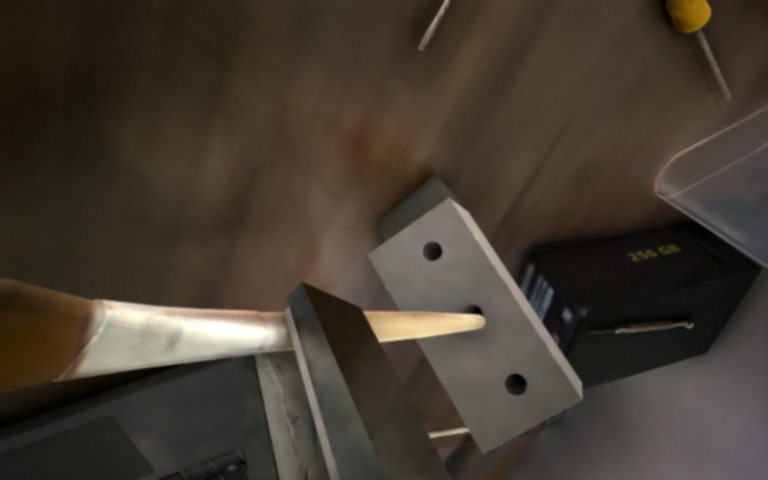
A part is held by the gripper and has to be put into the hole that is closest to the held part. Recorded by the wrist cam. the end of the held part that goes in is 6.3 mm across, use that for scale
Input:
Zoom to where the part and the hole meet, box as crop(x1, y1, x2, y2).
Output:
crop(410, 290, 510, 390)
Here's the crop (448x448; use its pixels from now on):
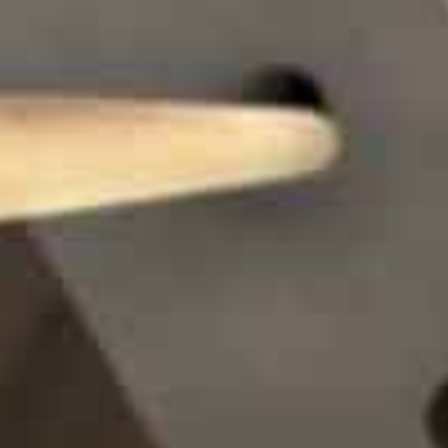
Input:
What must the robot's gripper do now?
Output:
Swing the part's back end 8° right, pivoting on its leading end. Shift the part 4.3 mm left and 2.3 mm up in the image. Then slide it straight in.
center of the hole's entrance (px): (279, 112)
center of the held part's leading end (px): (313, 141)
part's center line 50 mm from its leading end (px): (89, 153)
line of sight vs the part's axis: 18°
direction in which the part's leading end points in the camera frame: [0.47, 0.12, 0.87]
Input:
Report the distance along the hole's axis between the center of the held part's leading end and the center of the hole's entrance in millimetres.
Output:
Hard to tell from nearly end-on: about 0 to 21 mm. A look from the side would settle it.
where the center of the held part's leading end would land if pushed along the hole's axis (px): (327, 138)
